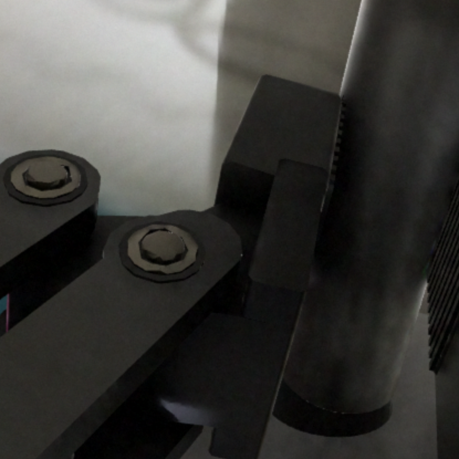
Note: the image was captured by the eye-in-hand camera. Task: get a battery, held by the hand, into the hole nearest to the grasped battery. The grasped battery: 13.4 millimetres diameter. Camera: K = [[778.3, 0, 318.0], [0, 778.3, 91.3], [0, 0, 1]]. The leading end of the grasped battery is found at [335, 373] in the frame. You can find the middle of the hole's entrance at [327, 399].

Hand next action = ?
Tilt the battery's back end 8° left and 9° away from the camera, pivoting on its leading end. Move the battery 1 mm left. Then slide it straight in.
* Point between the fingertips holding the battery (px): [389, 149]
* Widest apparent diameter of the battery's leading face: 122 px
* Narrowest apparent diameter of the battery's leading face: 76 px
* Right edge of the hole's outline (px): [392, 407]
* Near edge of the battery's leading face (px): [330, 414]
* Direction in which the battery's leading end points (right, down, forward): [-0.21, 0.93, 0.30]
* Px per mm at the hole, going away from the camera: 4.7
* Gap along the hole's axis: 3 mm
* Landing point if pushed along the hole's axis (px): [333, 399]
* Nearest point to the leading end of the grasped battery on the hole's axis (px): [330, 373]
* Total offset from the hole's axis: 1 mm
